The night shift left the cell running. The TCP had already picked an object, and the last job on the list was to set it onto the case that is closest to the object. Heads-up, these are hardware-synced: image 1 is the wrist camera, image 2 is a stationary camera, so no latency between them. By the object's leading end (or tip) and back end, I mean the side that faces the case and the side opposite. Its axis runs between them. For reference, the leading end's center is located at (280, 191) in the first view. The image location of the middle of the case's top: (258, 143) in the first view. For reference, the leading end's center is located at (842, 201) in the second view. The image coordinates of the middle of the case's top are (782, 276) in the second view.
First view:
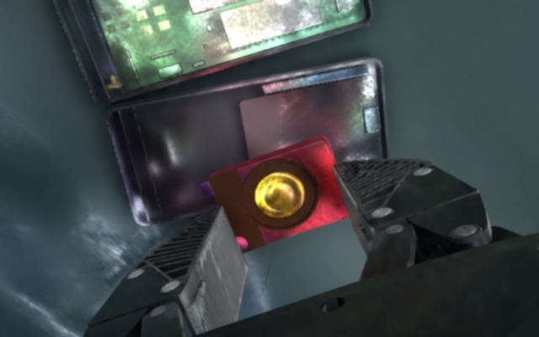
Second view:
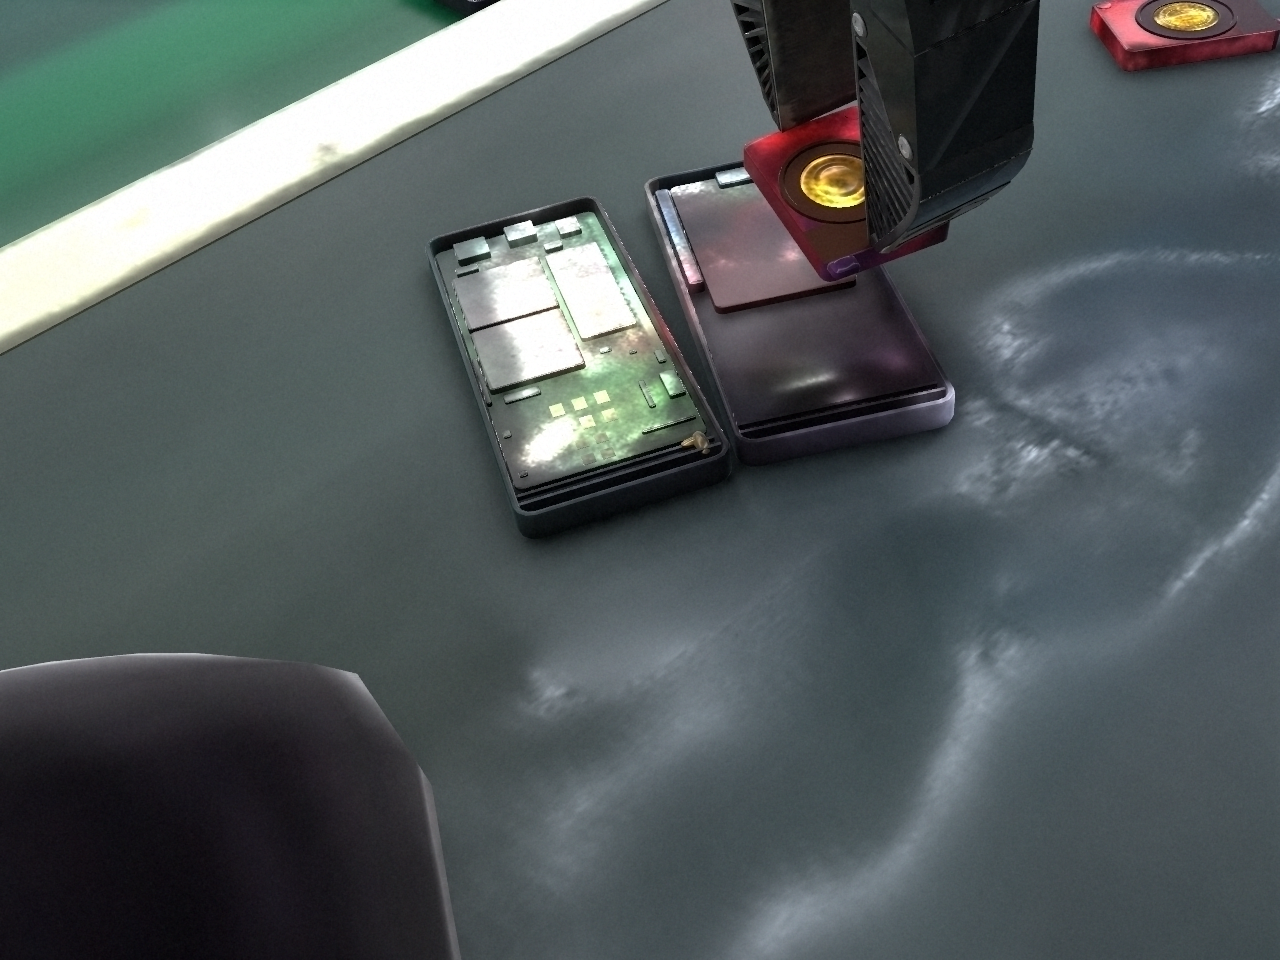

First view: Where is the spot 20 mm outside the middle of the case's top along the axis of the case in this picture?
(267, 155)

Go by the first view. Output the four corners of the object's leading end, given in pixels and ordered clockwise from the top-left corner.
(208, 173), (325, 132), (350, 209), (238, 246)

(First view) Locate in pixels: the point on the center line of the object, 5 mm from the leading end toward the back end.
(280, 196)

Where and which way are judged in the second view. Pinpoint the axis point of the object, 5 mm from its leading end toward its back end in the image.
(843, 185)

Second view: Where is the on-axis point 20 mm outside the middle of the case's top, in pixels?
(779, 208)

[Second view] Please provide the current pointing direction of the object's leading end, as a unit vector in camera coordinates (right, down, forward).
[0.09, 0.58, 0.81]

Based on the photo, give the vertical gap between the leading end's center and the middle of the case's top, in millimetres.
16.2

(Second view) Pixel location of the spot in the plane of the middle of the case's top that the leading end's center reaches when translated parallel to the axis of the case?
(842, 255)

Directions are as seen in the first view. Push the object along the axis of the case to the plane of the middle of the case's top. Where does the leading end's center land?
(272, 179)

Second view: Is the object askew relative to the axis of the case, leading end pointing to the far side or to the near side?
far side

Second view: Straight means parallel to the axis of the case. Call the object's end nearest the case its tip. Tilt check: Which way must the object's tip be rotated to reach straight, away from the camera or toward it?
The tip must be rotated 9° toward the camera.

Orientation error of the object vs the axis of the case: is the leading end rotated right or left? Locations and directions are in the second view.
left

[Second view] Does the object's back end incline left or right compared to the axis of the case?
right

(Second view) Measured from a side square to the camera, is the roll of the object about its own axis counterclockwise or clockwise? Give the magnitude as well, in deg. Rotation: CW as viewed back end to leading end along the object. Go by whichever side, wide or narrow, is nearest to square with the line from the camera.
29° counterclockwise

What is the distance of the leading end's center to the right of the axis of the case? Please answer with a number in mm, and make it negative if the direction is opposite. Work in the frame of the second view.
15.2

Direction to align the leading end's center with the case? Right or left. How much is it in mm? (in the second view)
15.2 mm left

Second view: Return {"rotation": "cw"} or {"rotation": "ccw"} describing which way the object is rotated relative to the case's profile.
{"rotation": "ccw"}

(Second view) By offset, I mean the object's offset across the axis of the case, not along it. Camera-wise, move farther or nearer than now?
Nearer
